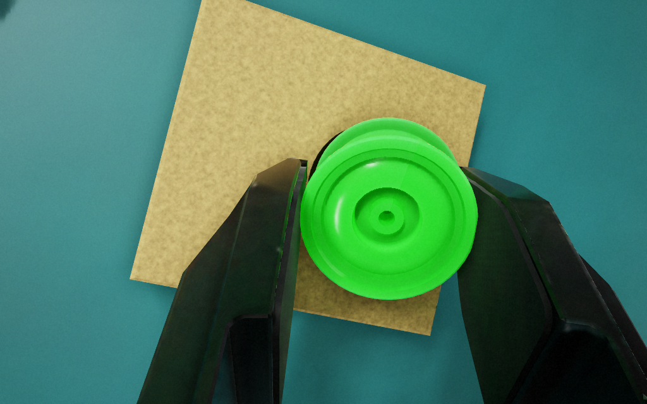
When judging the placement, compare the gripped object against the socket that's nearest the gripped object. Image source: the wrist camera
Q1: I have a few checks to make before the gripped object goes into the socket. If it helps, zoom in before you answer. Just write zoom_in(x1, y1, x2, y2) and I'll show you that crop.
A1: zoom_in(200, 50, 500, 350)
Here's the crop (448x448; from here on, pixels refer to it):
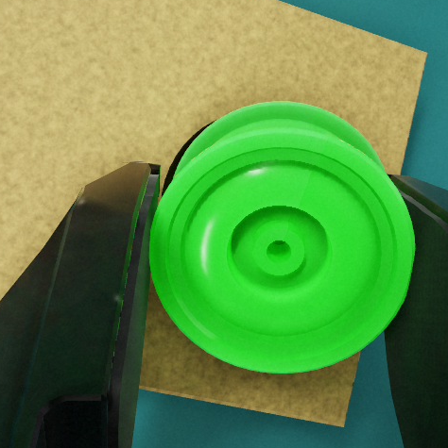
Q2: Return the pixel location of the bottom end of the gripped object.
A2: (277, 210)
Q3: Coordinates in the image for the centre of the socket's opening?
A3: (257, 211)
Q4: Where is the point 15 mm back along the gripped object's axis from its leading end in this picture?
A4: (278, 244)
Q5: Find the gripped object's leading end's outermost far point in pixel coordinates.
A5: (389, 219)
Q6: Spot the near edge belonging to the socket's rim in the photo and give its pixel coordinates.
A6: (160, 214)
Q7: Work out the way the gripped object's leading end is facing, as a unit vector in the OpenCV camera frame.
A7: [0.12, -0.33, 0.94]
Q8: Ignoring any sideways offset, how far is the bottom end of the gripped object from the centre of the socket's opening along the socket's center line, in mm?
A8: 12.8 mm
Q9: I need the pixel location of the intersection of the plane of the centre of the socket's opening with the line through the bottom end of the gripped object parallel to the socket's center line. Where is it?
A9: (249, 211)
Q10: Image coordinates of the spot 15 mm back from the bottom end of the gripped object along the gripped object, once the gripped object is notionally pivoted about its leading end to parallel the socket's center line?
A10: (321, 208)
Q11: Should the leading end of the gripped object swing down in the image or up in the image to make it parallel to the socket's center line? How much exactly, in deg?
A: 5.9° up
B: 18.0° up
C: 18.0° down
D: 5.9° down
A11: C
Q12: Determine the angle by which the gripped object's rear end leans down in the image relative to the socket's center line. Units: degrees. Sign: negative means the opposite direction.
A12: 18.0
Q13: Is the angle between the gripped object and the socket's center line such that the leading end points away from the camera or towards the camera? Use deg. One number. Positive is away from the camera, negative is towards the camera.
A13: 22.8
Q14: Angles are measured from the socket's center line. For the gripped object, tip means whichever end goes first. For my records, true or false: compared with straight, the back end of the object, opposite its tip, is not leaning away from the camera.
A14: True
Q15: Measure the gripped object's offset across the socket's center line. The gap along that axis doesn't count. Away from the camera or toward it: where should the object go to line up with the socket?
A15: Away from it
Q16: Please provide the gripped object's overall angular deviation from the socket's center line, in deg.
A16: 28.8
